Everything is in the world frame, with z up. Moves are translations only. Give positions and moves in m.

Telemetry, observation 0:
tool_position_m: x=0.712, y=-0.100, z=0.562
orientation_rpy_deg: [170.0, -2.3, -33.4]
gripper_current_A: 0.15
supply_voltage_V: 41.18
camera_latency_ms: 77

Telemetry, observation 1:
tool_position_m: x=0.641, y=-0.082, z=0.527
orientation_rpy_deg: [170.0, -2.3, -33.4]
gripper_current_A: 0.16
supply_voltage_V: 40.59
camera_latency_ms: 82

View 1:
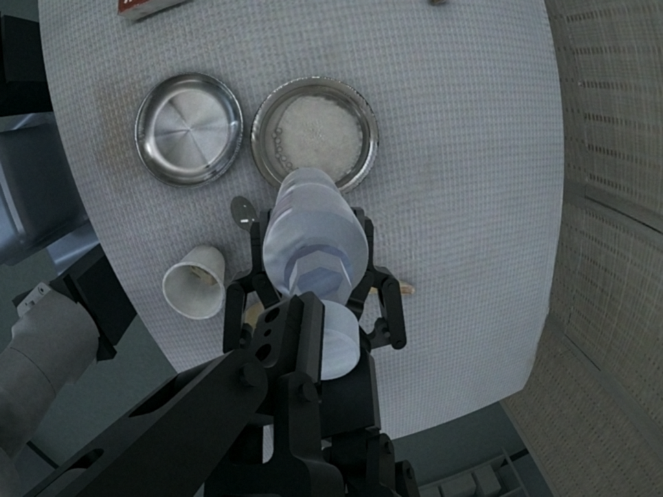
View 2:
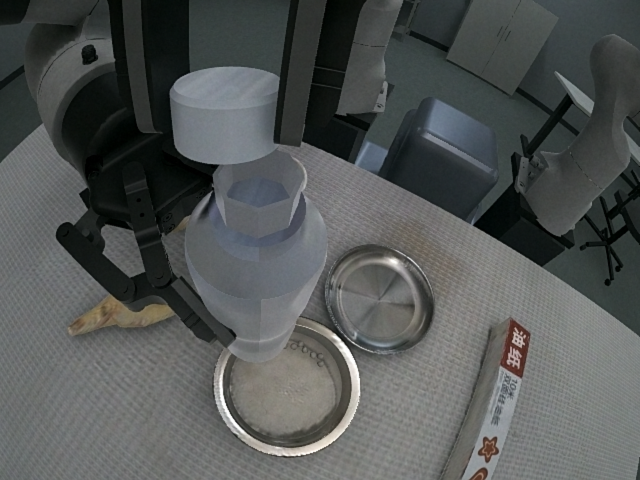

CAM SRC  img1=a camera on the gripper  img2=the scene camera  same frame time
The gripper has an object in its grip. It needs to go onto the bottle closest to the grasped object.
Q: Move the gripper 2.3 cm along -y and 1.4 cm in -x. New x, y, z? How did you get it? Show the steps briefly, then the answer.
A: Now at x=0.641, y=-0.082, z=0.527
Move by x=-0.014, y=-0.023, z=0.000
x: 0.641 - 0.014 = 0.627
y: -0.082 - 0.023 = -0.105
z: 0.527 + 0.000 = 0.527
Answer: x=0.627, y=-0.105, z=0.527
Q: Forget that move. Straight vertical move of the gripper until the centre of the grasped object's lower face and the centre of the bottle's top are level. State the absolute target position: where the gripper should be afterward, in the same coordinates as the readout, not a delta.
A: x=0.641, y=-0.082, z=0.521
